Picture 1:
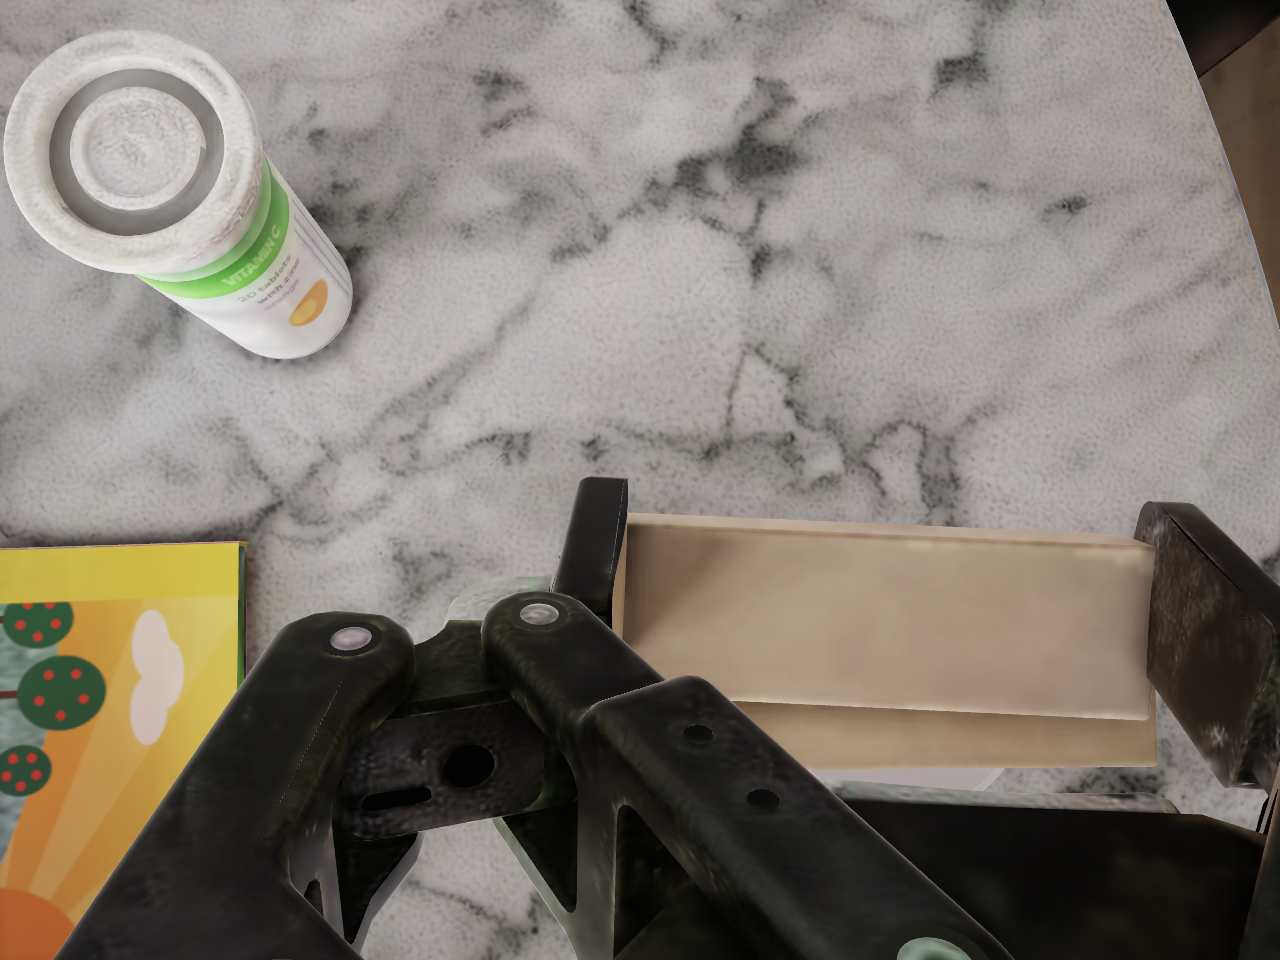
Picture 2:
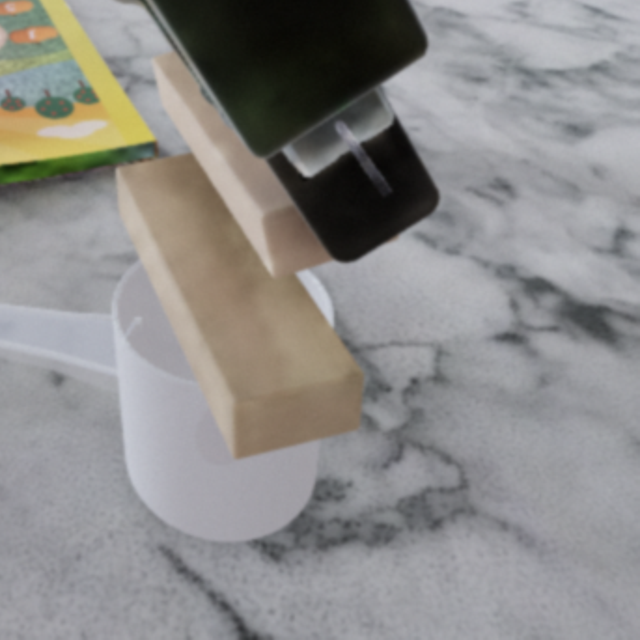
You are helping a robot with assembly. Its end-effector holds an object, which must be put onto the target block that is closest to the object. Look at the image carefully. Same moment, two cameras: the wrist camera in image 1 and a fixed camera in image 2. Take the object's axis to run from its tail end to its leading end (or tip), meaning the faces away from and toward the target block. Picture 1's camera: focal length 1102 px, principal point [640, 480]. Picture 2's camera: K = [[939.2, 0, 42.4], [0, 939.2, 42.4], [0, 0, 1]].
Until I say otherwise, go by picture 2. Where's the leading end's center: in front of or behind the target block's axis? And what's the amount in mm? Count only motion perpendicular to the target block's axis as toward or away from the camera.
18.1 mm behind

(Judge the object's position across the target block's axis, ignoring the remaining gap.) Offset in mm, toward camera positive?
-18.1 mm

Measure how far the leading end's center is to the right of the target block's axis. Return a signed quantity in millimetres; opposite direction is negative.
8.2

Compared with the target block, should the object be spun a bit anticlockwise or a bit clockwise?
anticlockwise

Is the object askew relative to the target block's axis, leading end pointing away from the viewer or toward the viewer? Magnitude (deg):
1.3° toward

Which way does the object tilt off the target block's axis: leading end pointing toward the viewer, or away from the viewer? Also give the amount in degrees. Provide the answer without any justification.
1.3° toward

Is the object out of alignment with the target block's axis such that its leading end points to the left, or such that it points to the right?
Right
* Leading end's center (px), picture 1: [864, 602]
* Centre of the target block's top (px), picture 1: [931, 692]
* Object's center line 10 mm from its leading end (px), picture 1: [877, 616]
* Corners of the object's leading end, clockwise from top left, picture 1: [618, 511], [1123, 533], [1110, 694], [612, 670]
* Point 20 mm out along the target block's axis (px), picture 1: [977, 708]
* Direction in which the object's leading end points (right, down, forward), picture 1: [0.03, -0.08, 1.00]
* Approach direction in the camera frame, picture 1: [-0.07, 0.08, 0.99]
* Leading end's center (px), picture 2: [261, 162]
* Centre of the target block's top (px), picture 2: [220, 252]
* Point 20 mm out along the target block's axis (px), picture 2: [220, 173]
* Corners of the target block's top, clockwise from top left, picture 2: [114, 164], [212, 146], [367, 376], [232, 406]
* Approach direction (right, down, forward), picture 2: [0.08, 0.89, 0.45]
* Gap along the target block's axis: 10.7 mm
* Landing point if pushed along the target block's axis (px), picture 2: [260, 202]
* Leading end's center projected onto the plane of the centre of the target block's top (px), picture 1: [846, 600]

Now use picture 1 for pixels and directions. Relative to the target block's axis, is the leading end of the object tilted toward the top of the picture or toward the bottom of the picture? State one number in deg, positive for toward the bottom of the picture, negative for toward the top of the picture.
-10.3

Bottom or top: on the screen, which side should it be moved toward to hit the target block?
bottom

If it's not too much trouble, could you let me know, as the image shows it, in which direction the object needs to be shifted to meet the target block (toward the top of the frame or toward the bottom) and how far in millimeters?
Toward the bottom of the frame, 11.0 mm
